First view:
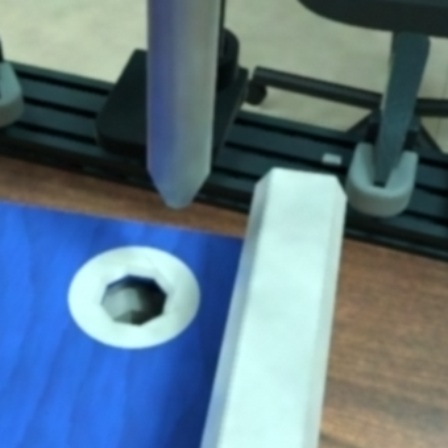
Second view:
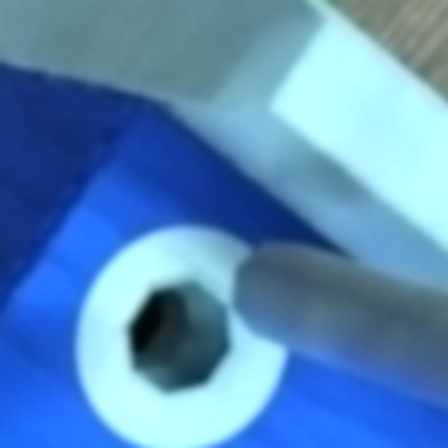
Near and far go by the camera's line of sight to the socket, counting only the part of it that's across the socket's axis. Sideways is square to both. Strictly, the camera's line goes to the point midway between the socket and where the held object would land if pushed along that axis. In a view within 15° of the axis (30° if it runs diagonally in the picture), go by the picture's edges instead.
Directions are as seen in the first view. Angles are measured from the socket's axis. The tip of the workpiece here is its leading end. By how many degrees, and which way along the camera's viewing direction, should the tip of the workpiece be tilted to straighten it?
2° away from the camera

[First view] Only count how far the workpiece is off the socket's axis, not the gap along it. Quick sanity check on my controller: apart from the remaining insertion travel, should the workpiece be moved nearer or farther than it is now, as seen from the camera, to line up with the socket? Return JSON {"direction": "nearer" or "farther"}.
{"direction": "nearer"}

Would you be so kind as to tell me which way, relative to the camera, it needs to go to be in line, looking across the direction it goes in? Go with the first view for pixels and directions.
Toward the camera

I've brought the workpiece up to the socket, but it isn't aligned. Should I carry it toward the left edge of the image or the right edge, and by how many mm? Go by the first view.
The left edge, 5.8 mm

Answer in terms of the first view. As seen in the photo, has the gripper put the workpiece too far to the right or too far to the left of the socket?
It has put it too far to the right.

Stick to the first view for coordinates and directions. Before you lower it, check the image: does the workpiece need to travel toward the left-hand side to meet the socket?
Yes
